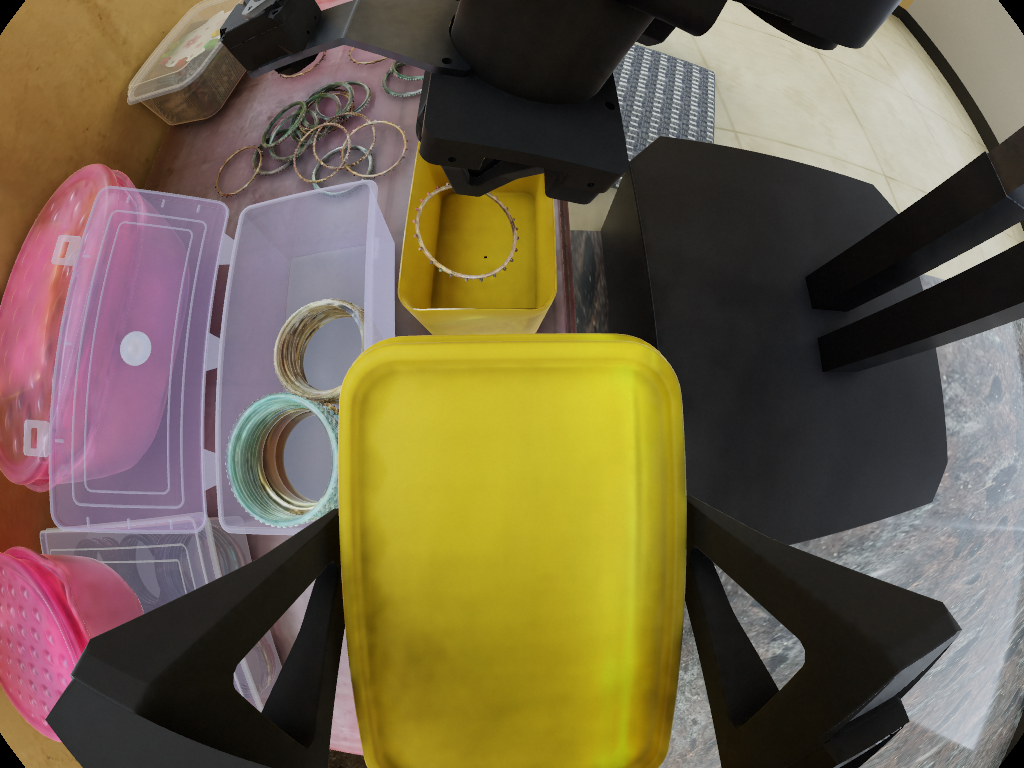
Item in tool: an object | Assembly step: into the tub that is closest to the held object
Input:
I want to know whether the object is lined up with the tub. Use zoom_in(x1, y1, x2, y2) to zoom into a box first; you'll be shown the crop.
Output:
zoom_in(220, 0, 730, 510)
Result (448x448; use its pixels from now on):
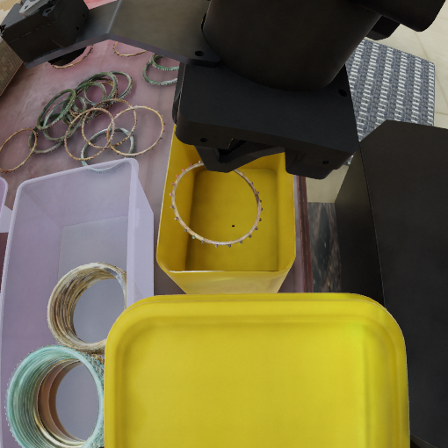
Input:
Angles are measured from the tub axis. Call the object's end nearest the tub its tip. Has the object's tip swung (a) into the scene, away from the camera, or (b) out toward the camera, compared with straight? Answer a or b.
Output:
a
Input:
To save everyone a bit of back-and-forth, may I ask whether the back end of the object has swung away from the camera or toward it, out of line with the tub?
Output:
Toward
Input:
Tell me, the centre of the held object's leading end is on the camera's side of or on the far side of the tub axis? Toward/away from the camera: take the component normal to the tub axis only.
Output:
Camera's side
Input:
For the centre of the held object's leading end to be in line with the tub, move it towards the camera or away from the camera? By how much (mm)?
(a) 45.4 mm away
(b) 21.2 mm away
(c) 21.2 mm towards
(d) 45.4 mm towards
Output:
b
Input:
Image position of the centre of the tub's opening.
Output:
(228, 181)
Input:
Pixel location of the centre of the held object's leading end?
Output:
(216, 202)
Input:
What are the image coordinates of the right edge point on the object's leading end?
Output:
(261, 204)
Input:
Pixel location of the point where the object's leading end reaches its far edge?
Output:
(214, 161)
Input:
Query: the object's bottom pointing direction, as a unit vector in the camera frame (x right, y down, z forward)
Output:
[-0.41, 0.11, 0.90]
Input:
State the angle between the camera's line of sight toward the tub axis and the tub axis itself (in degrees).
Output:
34°
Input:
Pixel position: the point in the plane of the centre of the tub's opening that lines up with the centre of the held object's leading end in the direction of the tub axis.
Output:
(218, 211)
